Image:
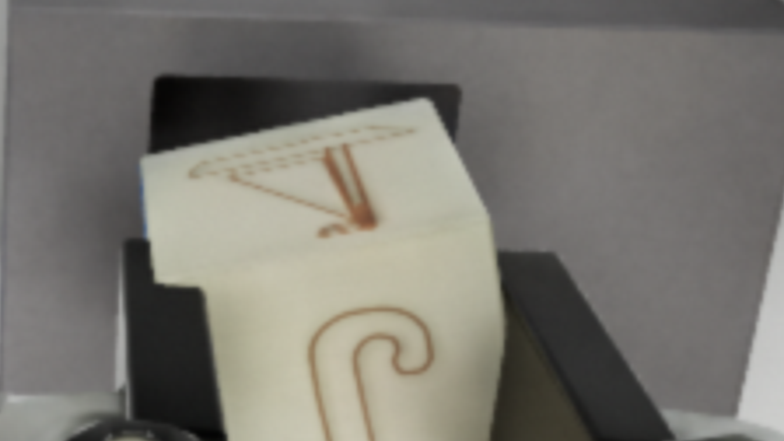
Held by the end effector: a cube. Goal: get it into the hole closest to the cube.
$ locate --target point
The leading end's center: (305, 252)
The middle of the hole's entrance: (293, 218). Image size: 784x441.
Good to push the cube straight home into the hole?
No. Turn the cube 15 degrees clockwise, as seen from its rear end. Then slide it straight in.
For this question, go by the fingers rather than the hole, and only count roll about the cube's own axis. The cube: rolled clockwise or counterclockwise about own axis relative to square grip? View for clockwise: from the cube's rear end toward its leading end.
counterclockwise
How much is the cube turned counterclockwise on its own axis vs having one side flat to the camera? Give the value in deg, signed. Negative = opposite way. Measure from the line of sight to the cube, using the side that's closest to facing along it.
-4
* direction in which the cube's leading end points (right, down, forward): [0.05, -0.42, 0.91]
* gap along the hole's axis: 8.2 mm
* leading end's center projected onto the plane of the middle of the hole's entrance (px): (295, 221)
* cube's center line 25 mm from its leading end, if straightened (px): (340, 366)
